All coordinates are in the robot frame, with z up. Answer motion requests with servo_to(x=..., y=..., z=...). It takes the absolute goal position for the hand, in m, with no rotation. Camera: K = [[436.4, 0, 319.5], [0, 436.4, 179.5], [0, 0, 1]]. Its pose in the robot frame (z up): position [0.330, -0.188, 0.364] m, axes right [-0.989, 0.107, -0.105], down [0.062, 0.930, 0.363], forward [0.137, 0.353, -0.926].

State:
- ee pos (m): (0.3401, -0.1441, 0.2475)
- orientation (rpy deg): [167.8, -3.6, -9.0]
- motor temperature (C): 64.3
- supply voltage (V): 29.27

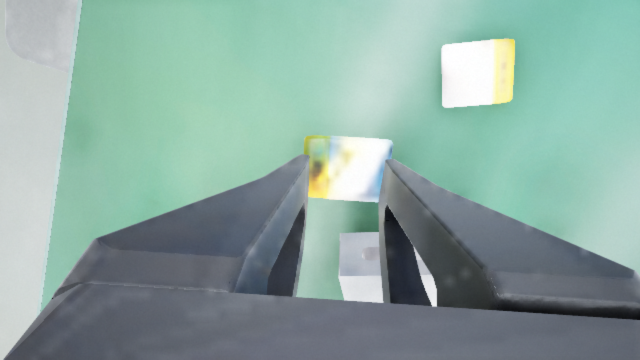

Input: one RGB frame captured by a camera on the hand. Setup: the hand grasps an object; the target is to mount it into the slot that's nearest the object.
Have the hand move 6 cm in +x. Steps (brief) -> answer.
Now at (0.3401, -0.1441, 0.2475)
Move by (0.0600, 0.0000, 0.0000)
x: 0.3401 + 0.0600 = 0.4001
y: -0.1441 + 0.0000 = -0.1441
z: 0.2475 + 0.0000 = 0.2475
=> servo_to(x=0.4001, y=-0.1441, z=0.2475)
